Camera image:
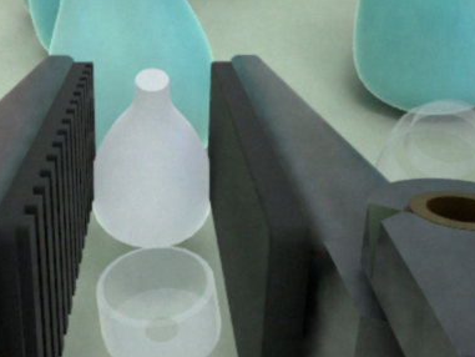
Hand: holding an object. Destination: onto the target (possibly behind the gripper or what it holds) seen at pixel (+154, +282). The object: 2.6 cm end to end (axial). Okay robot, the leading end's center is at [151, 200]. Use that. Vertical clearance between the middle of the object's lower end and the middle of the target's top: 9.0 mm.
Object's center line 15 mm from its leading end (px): [152, 136]
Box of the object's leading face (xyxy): [91, 156, 211, 249]
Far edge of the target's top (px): [149, 244]
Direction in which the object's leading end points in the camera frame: [0.01, 0.61, 0.79]
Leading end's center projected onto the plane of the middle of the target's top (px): [157, 242]
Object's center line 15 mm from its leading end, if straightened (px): [140, 121]
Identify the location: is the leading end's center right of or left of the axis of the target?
Right
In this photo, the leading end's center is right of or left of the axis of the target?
Right
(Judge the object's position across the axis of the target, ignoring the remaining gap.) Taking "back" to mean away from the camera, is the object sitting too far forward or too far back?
too far back
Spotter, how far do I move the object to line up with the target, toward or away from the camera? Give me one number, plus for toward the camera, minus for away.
+9.9 mm
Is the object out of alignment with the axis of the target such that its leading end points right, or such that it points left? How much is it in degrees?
5 degrees left
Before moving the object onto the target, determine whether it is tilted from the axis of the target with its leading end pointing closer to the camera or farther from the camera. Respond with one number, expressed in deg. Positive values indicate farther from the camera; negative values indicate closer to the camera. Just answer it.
+15
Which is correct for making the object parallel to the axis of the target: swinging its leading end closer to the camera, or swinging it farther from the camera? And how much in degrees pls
15 degrees closer
